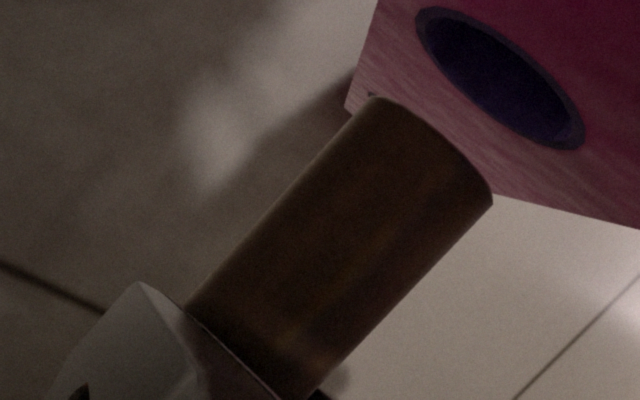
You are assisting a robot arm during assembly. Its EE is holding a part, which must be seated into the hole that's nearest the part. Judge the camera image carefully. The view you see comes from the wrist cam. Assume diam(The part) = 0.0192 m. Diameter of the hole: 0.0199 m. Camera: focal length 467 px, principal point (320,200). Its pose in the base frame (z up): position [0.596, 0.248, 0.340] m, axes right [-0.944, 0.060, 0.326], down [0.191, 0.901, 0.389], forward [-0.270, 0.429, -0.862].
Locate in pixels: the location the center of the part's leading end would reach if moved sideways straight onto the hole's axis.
(437,144)

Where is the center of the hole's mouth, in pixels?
(493,82)

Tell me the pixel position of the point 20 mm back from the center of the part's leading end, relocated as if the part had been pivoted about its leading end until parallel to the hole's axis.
(323,268)

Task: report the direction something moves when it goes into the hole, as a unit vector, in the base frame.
[-0.74, -0.67, 0.00]

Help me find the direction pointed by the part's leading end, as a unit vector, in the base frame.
[-0.75, -0.66, 0.00]

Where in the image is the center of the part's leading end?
(434,145)

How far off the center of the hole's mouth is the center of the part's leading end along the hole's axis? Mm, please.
9.2 mm

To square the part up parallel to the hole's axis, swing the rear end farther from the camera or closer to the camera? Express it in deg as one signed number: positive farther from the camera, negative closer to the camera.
1

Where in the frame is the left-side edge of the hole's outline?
(424,26)

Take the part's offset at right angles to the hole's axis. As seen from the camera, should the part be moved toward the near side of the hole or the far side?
near

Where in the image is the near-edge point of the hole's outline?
(518,54)

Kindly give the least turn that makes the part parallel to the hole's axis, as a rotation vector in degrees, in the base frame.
[0, 0, 1]

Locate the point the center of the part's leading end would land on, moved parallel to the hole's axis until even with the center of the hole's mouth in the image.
(486,87)

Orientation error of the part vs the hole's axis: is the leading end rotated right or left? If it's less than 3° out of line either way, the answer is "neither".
neither

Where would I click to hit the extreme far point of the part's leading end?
(426,154)

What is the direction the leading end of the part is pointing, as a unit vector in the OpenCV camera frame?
[0.67, -0.74, -0.08]
